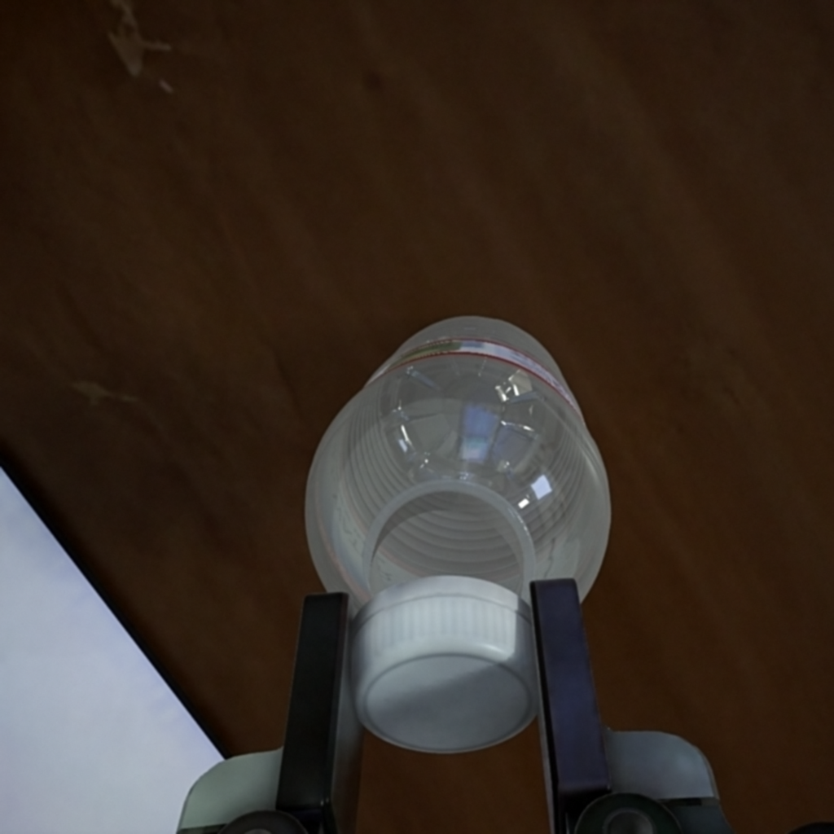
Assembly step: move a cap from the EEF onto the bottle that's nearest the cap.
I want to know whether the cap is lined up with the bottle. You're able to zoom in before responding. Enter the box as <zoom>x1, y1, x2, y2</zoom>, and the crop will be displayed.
<zoom>270, 450, 630, 810</zoom>
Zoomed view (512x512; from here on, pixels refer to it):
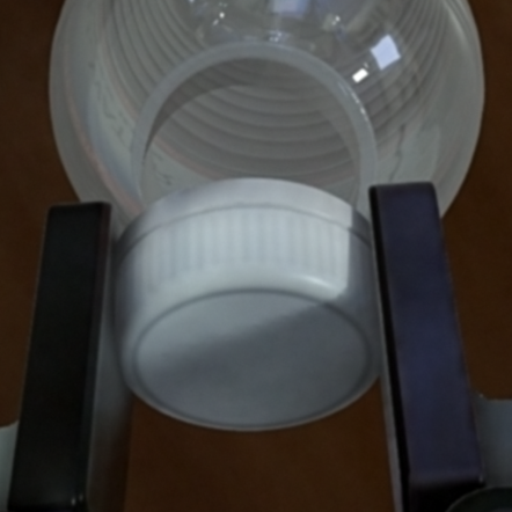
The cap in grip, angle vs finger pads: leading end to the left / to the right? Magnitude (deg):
0 degrees
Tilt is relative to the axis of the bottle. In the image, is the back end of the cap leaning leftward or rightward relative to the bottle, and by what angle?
Rightward, 8°
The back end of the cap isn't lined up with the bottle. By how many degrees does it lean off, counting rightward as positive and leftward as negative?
+8°
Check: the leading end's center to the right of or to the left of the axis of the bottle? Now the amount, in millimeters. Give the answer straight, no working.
1.1 mm right
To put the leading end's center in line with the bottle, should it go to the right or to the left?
left
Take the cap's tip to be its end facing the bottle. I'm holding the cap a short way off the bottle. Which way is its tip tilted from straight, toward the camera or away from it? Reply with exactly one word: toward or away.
toward
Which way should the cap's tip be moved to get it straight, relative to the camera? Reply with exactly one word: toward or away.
away
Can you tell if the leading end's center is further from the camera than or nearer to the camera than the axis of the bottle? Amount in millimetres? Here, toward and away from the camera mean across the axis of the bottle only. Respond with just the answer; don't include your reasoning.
4.7 mm further
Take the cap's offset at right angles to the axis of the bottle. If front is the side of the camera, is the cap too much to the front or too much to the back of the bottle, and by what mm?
Too much to the back, 4.7 mm.
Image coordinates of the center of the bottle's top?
[248, 190]
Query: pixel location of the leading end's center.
[248, 265]
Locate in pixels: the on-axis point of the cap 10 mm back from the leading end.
[250, 346]
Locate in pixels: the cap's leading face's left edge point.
[112, 260]
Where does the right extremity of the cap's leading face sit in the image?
[382, 271]
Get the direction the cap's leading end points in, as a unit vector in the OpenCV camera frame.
[-0.01, -0.65, 0.76]
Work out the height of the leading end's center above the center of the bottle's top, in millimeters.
10.3
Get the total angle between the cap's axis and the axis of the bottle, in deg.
31
